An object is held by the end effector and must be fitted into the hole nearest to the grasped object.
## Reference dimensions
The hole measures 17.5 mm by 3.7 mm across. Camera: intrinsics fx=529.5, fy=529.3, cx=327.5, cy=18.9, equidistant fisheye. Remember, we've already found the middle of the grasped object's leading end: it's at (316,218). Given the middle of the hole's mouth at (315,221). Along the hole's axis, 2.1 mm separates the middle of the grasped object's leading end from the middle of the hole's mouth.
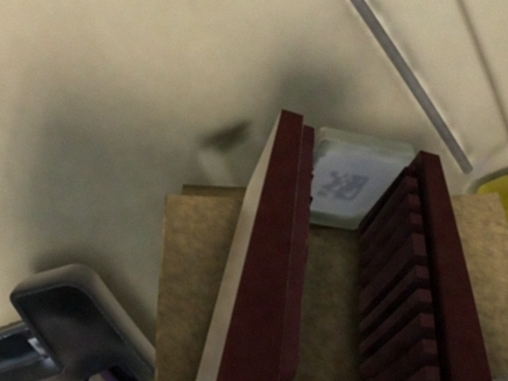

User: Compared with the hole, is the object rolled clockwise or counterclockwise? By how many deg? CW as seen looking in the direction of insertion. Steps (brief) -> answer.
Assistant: Across its leading end, its midline runs from (275,211) to (355,224)
Matched to the hole, that would run from (275,214) to (355,222)
So it's rolled about 4° clockwise
=> Clockwise, 4°
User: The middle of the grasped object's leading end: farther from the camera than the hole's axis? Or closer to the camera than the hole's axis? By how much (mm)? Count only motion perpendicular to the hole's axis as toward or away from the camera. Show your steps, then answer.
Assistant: Leading end at (316,218), hole at (315,221)
Gap along the axis ≈ 2.1 mm
Pushed straight in, it lands at (314,223)
Its miss has a component of 2.6 px closer to the camera
Scale that way ≈ 4.26 px/mm
Offset = 2.6 / 4.26 = 0.6 mm
=> Closer, 0.6 mm
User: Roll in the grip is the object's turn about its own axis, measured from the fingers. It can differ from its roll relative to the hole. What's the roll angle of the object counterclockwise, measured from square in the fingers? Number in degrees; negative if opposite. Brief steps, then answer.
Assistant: Across its leading end, its midline runs from (275,211) to (355,224)
Square in the fingers, that would run from (275,207) to (355,228)
So it's rolled about 6° counterclockwise
=> 6
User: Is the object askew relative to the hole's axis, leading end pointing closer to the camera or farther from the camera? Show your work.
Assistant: Leading end at (316,218)
20 mm back along its center line: (356,161)
If it were straight, that would be at (334,161)
The difference has a component of 7.6 px farther from the camera
At about 4.7 px/mm, that's 7.6 / 4.7 = 1.6 mm
Its back end leans asin(1.6 / 20) = 5° that way, so its leading end points closer to the camera
=> Closer
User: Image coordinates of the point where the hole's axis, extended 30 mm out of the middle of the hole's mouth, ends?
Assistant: (344,129)
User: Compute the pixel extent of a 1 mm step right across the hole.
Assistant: 5.0
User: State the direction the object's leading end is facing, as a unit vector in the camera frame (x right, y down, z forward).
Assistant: [-0.36, 0.75, 0.56]
